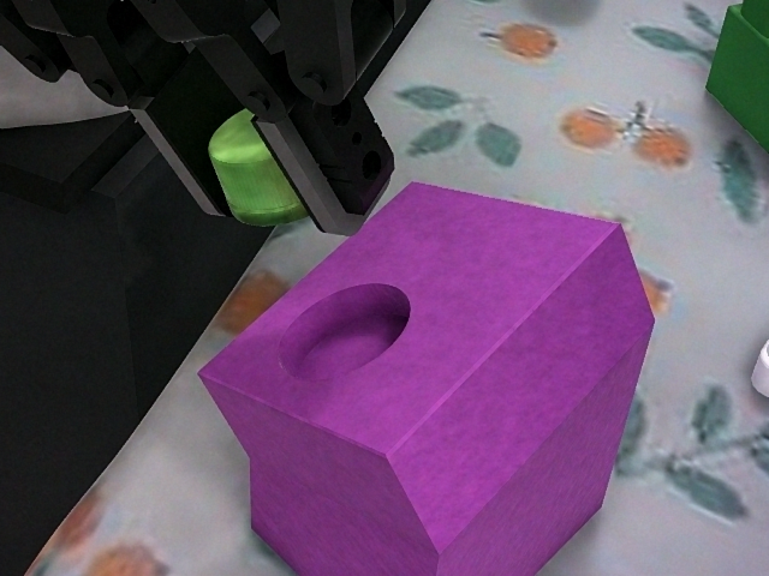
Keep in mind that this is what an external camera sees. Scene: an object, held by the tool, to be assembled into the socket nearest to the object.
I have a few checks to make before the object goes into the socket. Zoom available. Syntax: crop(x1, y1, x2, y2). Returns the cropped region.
crop(180, 50, 560, 430)
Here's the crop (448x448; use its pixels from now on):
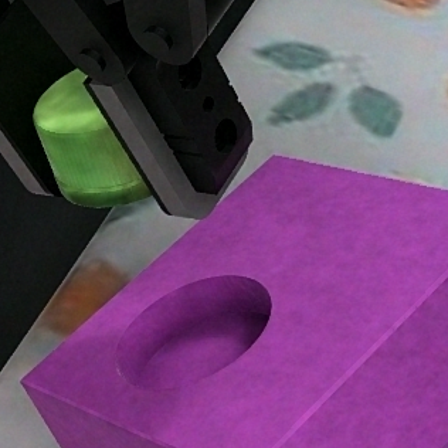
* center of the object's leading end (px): [133, 162]
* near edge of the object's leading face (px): [151, 197]
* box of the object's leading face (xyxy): [59, 119, 207, 208]
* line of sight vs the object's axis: 62°
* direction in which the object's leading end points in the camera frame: [0.28, 0.78, 0.56]
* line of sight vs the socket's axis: 57°
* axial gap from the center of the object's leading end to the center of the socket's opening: 33.1 mm
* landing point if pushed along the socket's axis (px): [198, 290]
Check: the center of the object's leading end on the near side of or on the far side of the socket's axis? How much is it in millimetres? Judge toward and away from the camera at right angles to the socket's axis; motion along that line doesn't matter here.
far side, 12.2 mm
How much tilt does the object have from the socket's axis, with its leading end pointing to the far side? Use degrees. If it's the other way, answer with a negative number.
2
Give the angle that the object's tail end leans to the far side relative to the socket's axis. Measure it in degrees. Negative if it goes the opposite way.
-2
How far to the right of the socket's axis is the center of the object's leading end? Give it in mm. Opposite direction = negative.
4.8
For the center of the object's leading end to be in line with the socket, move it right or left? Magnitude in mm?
left, 4.8 mm
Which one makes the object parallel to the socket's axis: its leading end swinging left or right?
right
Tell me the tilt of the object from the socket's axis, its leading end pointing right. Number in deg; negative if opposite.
-5
